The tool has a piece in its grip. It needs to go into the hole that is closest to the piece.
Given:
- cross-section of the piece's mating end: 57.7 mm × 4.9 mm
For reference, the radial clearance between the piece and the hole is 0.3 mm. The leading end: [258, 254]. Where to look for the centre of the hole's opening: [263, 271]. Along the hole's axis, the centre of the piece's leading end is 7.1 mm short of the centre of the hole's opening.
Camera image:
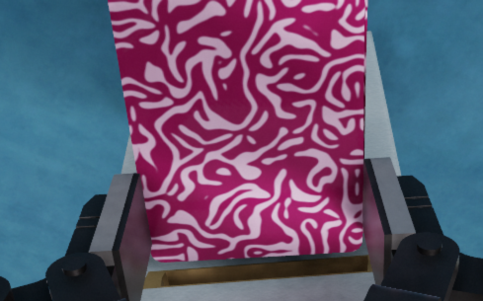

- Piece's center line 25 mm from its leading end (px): [252, 174]
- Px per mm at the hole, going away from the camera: 2.7
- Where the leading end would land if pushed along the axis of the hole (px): [261, 271]
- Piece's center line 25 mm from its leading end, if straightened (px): [246, 186]

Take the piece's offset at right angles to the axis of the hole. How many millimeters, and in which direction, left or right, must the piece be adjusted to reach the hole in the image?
0.7 mm, right

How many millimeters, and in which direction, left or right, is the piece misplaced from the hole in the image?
0.7 mm, left

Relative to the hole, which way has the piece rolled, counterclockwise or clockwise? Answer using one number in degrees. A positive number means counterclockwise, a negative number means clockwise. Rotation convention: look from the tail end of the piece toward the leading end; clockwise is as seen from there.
+2

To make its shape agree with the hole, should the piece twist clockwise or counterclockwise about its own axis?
Clockwise

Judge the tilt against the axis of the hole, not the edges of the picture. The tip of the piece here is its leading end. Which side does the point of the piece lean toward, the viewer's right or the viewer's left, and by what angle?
The viewer's left, 5°

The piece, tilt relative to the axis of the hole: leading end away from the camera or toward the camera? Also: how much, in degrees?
Toward, 11 deg

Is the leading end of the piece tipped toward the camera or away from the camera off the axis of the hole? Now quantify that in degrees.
Toward, 11 deg

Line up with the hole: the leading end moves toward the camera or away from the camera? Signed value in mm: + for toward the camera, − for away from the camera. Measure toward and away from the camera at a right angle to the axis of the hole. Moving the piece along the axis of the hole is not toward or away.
+0.2
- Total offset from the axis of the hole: 0.8 mm
